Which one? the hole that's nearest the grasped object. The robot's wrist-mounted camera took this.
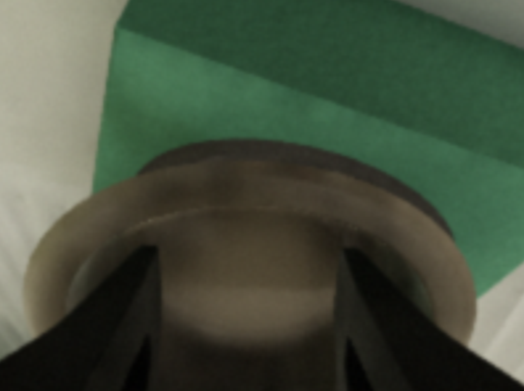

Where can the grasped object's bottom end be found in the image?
(251, 262)
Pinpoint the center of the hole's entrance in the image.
(288, 245)
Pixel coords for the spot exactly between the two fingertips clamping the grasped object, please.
(248, 275)
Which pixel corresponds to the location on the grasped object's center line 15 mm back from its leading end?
(248, 330)
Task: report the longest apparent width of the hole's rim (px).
292 px
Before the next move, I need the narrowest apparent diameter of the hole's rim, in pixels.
147 px
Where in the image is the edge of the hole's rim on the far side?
(270, 303)
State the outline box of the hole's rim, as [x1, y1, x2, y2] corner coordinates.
[147, 154, 435, 311]
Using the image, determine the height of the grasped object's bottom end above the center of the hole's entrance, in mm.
9.9 mm
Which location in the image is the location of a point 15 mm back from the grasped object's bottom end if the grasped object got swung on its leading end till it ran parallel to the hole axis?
(229, 341)
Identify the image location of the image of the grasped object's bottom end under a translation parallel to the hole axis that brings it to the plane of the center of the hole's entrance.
(264, 215)
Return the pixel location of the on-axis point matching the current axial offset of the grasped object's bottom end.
(276, 291)
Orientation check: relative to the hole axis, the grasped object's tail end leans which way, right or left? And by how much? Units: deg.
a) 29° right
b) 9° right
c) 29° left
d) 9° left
b
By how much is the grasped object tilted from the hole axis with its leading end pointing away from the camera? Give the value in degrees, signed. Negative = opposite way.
+17
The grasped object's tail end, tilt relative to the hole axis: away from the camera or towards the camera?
Towards
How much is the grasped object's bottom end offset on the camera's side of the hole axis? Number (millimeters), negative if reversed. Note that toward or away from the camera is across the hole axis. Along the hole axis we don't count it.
+8.6
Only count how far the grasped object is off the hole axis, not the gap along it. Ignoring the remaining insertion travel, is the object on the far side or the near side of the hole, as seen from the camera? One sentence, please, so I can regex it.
It is on the near side.
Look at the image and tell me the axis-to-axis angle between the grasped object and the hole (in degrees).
20°
